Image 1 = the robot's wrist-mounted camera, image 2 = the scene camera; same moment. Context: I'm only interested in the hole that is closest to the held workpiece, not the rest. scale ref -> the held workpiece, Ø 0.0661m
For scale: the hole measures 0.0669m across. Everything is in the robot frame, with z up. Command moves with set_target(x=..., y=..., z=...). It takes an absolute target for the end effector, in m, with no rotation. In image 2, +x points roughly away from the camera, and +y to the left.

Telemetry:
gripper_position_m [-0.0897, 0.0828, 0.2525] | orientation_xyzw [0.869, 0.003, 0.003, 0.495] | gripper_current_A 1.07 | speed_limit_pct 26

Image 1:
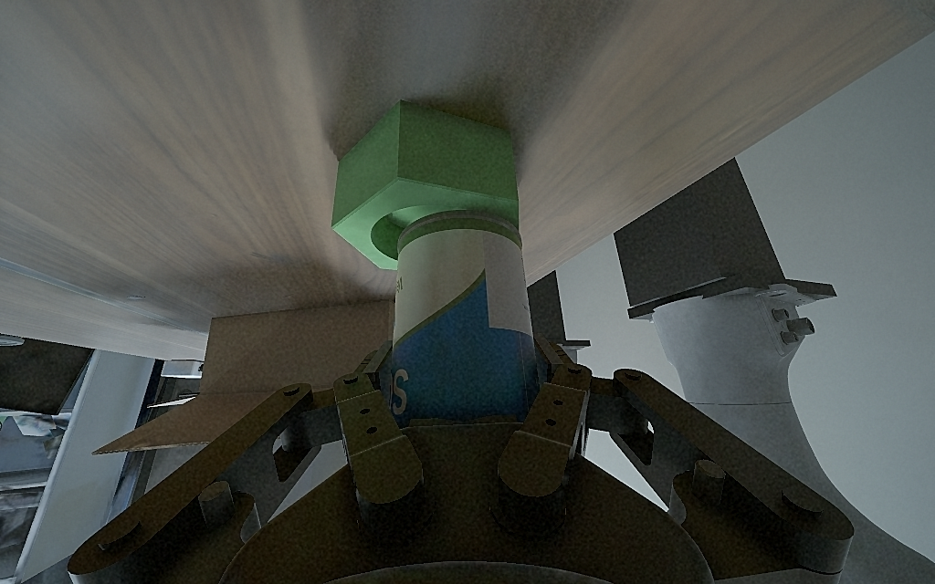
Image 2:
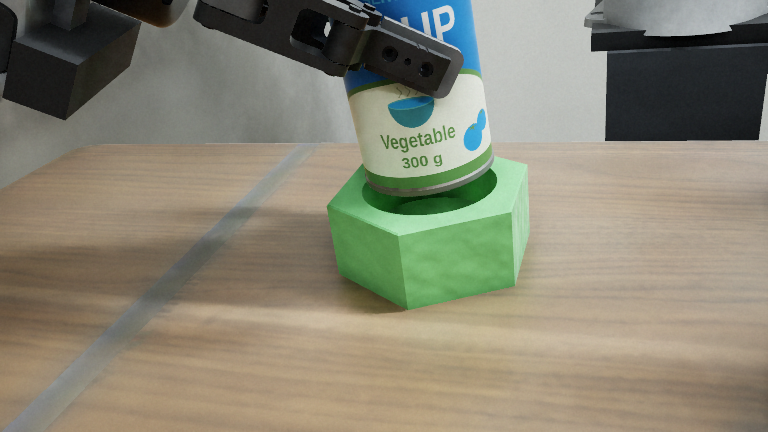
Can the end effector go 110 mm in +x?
set_target(x=0.0203, y=0.0828, z=0.2525)

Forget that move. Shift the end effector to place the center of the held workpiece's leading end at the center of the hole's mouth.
set_target(x=-0.1028, y=0.0847, z=0.2488)
